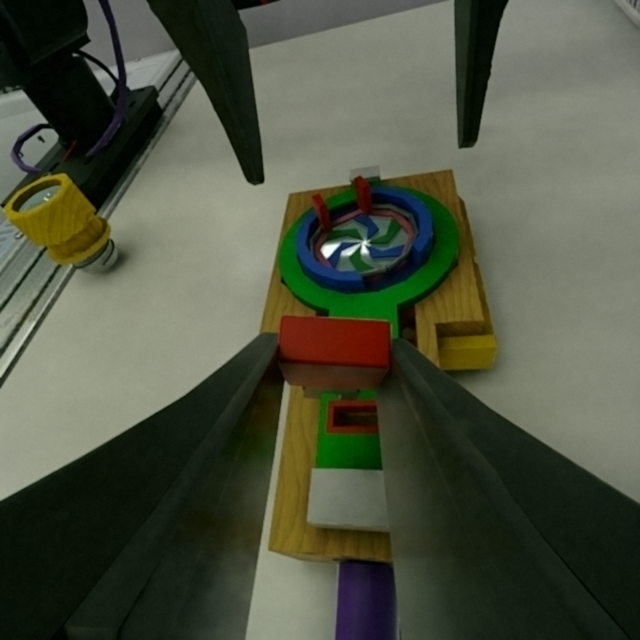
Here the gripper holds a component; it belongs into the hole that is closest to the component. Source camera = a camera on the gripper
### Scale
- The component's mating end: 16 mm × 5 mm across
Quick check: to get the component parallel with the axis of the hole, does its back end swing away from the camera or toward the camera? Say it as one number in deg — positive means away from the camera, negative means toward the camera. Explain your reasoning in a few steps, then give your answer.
If it were straight, the component would be seen about 28° from end-on
It's seen about 11° from end-on
Its back end leans 28 - 11 = 17° toward the camera, so its lower end points away from the camera
So: 17
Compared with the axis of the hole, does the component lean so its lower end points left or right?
left
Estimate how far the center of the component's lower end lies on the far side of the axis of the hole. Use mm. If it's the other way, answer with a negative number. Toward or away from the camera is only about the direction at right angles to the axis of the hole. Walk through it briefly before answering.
Lower end at [330, 394], hole at [360, 416]
Gap along the axis ≈ 12.1 mm
Pushed straight in, it lands at [337, 409]
Its miss has a component of 15.3 px away from the camera
Scale that way ≈ 2.77 px/mm
Offset = 15.3 / 2.77 = 5.5 mm
So: 5.5
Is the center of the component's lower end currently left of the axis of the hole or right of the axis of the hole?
left
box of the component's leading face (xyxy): [307, 387, 353, 400]
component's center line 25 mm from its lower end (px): [332, 374]
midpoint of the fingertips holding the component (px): [335, 329]
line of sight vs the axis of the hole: 23 deg
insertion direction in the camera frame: [0.22, 0.58, 0.78]
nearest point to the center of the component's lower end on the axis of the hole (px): [354, 401]
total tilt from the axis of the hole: 19 deg
